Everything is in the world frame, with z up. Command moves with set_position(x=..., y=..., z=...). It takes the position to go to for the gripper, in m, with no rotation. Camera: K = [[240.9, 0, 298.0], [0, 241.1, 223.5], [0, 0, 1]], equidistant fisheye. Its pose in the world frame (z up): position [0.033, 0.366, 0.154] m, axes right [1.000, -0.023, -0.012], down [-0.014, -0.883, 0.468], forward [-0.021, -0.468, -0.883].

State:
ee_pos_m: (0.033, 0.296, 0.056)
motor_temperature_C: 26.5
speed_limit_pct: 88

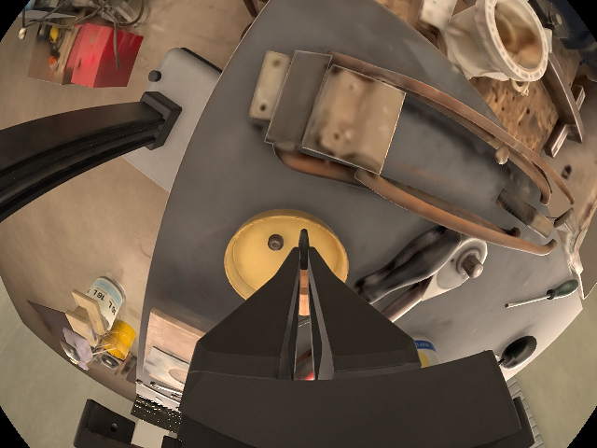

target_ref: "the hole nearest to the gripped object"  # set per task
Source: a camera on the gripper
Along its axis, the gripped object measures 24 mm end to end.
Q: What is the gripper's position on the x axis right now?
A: 0.033 m

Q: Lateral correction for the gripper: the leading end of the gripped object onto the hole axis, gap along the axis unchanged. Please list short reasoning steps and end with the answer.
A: Now at (0.033, 0.296, 0.056)
Move by (0.000, 0.001, -0.004)
x: 0.033 + 0.000 = 0.033
y: 0.296 + 0.001 = 0.297
z: 0.056 - 0.004 = 0.052
Answer: set_position(x=0.033, y=0.297, z=0.052)
